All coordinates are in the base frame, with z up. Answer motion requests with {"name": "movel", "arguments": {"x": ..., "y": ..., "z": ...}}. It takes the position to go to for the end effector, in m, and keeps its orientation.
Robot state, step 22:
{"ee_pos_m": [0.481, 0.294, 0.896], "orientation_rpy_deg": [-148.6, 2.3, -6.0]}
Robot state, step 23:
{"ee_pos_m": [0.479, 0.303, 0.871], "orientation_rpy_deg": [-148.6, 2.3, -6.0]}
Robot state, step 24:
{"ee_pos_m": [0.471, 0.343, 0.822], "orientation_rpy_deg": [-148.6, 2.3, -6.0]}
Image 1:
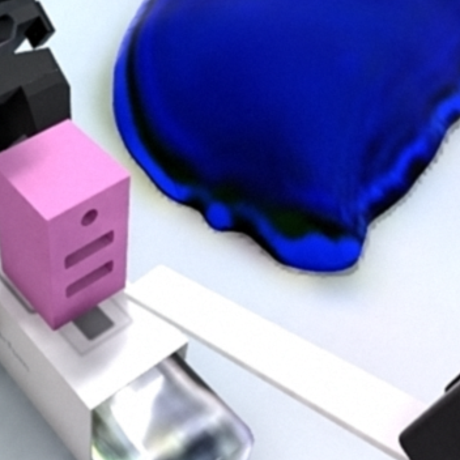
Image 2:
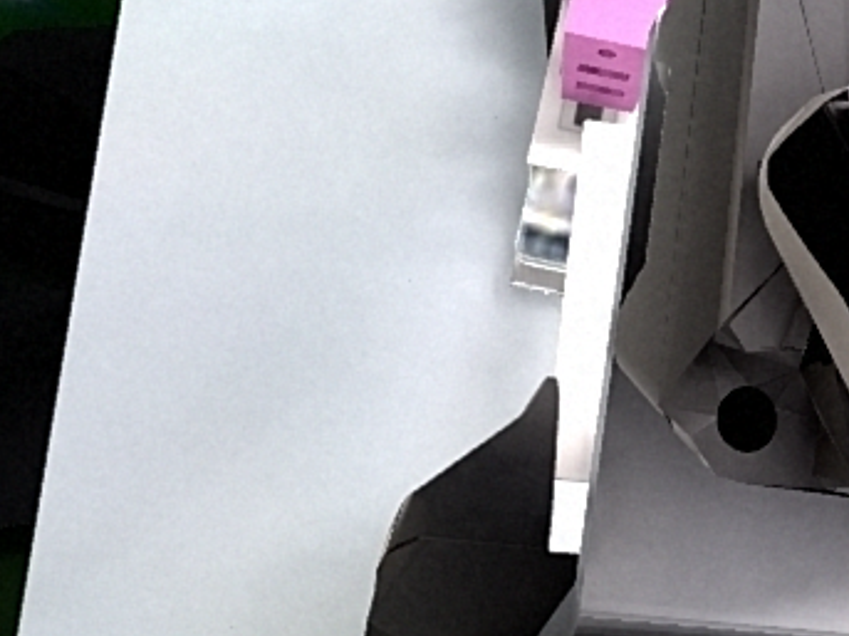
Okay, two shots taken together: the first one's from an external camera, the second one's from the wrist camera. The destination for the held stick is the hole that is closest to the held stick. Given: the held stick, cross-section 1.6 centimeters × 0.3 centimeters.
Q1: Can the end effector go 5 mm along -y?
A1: {"name": "movel", "arguments": {"x": 0.471, "y": 0.338, "z": 0.822}}
